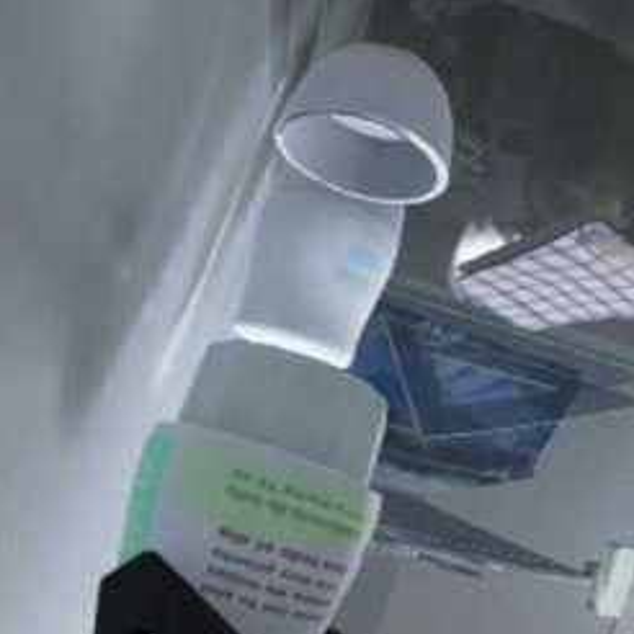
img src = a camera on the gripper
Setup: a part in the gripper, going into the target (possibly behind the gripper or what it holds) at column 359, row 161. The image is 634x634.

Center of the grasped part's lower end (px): (294, 383)
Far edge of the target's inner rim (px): (349, 192)
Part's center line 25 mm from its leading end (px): (261, 482)
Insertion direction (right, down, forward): [0.31, -0.90, 0.30]
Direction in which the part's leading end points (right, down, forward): [0.30, -0.82, 0.50]
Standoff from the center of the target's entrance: 68 mm
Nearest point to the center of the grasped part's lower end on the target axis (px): (284, 384)
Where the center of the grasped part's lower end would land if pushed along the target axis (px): (375, 139)
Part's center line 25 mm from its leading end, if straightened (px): (261, 482)
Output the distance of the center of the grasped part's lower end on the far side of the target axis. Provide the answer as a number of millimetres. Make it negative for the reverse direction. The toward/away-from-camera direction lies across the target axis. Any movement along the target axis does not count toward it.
-16
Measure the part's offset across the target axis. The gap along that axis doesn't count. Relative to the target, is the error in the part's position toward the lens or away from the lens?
Toward the lens
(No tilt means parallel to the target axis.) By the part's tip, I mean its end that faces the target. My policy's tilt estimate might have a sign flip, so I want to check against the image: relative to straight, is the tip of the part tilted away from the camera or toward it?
The tip is tilted away from the camera.
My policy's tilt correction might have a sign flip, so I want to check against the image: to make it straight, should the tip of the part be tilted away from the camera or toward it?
The tip should be tilted toward the camera.
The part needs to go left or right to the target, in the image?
Left
